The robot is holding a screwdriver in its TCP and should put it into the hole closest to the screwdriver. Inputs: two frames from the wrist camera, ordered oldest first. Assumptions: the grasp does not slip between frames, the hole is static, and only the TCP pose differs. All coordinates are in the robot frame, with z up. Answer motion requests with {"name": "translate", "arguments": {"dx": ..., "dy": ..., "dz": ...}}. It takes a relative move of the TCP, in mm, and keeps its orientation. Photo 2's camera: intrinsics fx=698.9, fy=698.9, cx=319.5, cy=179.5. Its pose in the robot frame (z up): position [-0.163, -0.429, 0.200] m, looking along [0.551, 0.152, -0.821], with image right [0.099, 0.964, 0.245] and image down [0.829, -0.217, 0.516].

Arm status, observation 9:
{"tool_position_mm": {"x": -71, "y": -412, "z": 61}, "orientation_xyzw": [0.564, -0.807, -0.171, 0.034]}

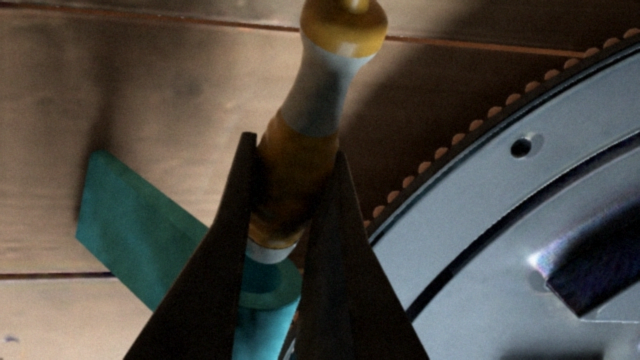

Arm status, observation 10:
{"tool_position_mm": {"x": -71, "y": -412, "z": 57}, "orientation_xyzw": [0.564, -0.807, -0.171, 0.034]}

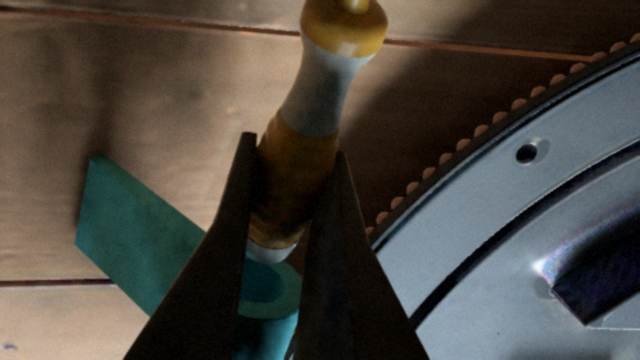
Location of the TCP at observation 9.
{"x": -71, "y": -412, "z": 61}
